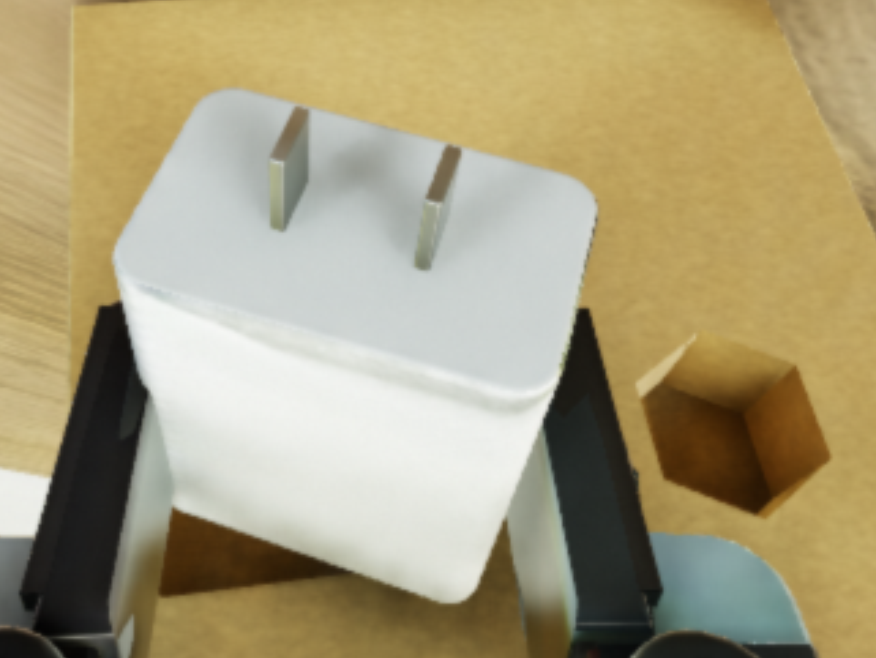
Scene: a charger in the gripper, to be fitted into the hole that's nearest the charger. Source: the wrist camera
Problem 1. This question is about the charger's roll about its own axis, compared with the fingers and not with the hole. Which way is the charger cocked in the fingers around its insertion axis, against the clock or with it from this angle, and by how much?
With the clock, 18°
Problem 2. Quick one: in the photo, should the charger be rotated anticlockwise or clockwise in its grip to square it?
It should be rotated anticlockwise in its grip.
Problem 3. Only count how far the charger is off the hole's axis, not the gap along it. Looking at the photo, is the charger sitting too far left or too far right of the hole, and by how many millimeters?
Too far right, 5.9 mm
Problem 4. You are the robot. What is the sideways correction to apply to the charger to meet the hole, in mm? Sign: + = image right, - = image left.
-5.9 mm
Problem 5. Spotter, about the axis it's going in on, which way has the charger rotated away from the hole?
Clockwise
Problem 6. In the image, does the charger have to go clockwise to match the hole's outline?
No.
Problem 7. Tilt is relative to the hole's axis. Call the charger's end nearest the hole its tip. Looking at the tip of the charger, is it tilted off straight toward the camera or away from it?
Toward
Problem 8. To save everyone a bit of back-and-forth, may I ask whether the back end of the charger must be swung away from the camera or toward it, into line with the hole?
Toward
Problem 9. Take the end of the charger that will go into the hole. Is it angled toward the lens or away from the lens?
Toward the lens
